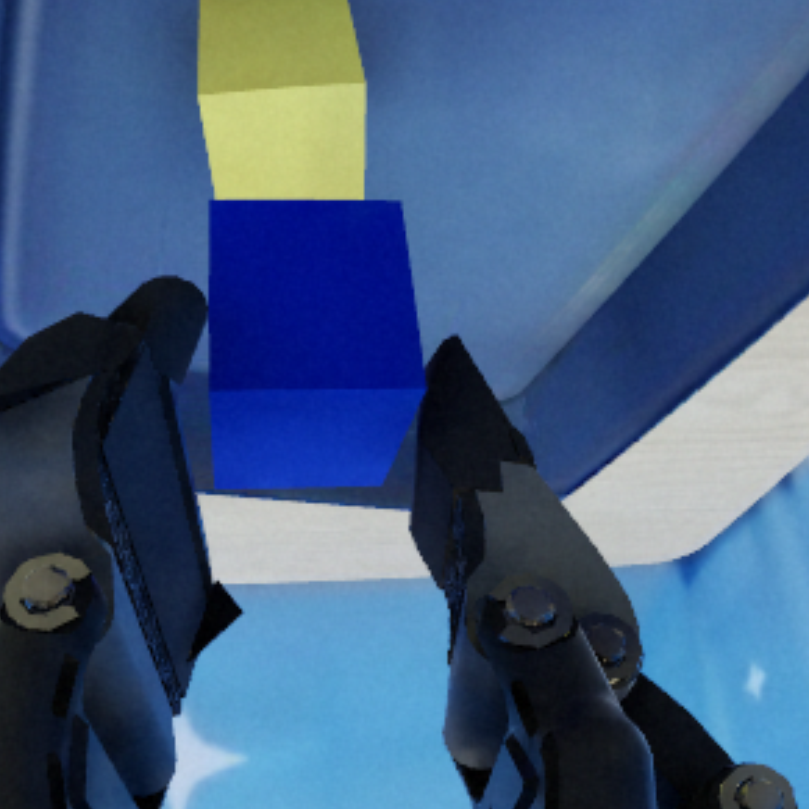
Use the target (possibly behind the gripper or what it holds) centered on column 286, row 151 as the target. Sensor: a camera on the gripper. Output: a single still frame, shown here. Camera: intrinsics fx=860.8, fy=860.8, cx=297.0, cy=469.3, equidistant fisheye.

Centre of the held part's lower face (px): (297, 269)
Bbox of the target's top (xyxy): [197, 82, 367, 213]
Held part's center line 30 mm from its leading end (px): (307, 445)
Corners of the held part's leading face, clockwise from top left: (209, 199), (401, 200), (366, 326), (212, 327)
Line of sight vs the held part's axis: 56°
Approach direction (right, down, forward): [-0.06, -0.89, 0.45]
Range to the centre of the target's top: 15.4 cm
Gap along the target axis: 2.63 cm
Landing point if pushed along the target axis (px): (288, 157)
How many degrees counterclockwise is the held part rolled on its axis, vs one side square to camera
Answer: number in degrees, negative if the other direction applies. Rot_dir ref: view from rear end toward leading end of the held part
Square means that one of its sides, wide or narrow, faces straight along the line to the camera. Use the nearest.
-6
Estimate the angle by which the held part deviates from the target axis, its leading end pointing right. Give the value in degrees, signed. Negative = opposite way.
1
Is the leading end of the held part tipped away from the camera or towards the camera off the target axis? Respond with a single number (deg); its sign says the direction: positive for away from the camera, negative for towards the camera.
-6
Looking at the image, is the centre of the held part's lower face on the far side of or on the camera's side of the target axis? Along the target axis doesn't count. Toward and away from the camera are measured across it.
Far side
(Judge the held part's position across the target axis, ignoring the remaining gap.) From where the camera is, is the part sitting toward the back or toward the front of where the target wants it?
back
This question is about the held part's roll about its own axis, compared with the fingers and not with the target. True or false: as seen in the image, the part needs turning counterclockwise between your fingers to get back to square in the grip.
True
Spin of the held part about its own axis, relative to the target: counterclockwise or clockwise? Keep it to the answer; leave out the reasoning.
Clockwise
